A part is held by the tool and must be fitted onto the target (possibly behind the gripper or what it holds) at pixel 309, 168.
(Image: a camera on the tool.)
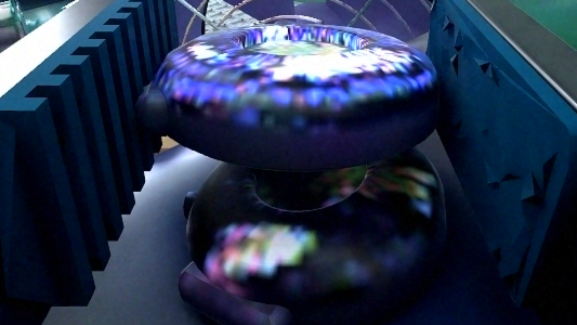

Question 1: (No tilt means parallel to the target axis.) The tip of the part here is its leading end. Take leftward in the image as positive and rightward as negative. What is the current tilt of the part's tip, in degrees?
11°
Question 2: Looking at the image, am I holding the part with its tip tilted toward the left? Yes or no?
Yes
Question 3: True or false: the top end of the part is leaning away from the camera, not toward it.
True
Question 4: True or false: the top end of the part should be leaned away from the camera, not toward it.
False
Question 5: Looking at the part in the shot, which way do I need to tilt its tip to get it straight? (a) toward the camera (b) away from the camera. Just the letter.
b
